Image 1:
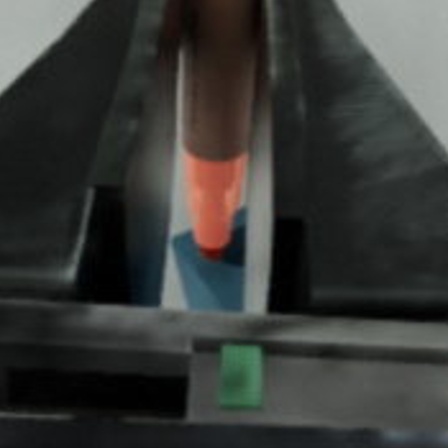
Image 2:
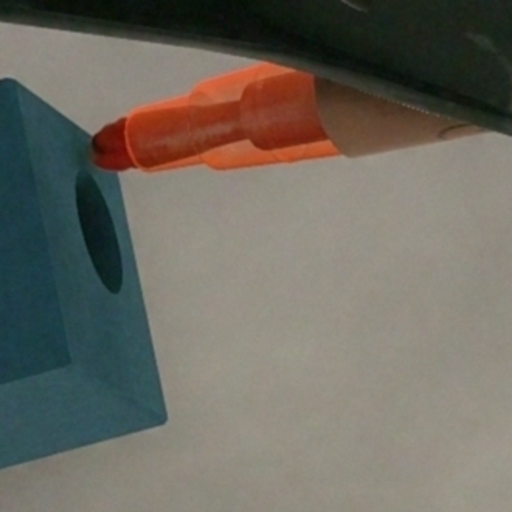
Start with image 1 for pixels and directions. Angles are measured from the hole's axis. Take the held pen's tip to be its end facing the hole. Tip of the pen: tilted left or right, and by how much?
Left by 11°
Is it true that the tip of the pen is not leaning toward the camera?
Yes
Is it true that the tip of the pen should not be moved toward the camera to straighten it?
No
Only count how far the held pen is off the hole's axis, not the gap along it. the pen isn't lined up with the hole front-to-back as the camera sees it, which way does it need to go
back, away from the camera
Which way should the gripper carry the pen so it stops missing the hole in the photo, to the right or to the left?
It should carry it to the right.
